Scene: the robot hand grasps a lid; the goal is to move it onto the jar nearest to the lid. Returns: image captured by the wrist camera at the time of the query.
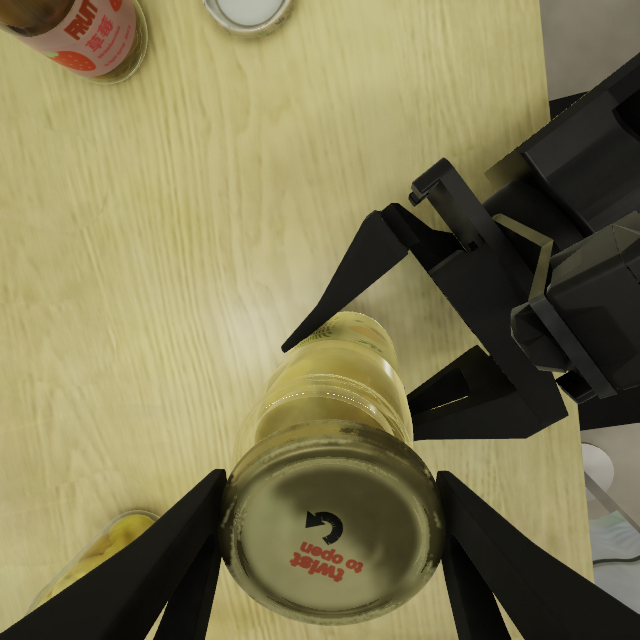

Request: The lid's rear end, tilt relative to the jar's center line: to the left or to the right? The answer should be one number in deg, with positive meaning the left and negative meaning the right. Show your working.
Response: Leading end at x=330, y=515
10 mm back along its center line: x=331, y=547
If it were straight, that would be at x=326, y=543
The difference has a component of 5.6 px to the right
At about 4.33 px/mm, that's 5.6 / 4.33 = 1.3 mm
Its rear end leans asin(1.3 / 10) = 7° that way, so its leading end points to the left
So: -7
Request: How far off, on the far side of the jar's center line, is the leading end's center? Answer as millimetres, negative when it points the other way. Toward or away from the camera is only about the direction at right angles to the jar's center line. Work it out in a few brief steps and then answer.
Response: Leading end at x=330, y=515, jar at x=319, y=477
Gap along the axis ≈ 7.0 mm
Pushed straight on, it lands at x=333, y=499
Its miss has a component of 18.7 px further from the camera
Scale that way ≈ 3.33 px/mm
Offset = 18.7 / 3.33 = 5.6 mm
So: 5.6
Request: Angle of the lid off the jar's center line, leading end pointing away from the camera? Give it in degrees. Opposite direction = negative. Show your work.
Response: Leading end at x=330, y=515
10 mm back along its center line: x=331, y=547
If it were straight, that would be at x=326, y=543
The difference has a component of 3.4 px further from the camera
At about 3.81 px/mm, that's 3.4 / 3.81 = 0.9 mm
Its rear end leans asin(0.9 / 10) = 5° that way, so its leading end points nearer to the camera
So: -5
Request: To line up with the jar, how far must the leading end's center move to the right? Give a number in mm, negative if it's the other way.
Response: -4.9
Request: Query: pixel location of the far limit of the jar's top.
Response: x=304, y=557
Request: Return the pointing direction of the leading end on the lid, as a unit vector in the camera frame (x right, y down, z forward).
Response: [0.01, -0.26, 0.96]
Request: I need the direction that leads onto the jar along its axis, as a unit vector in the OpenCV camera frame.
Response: [0.12, -0.16, 0.98]
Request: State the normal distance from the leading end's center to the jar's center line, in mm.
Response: 7.5
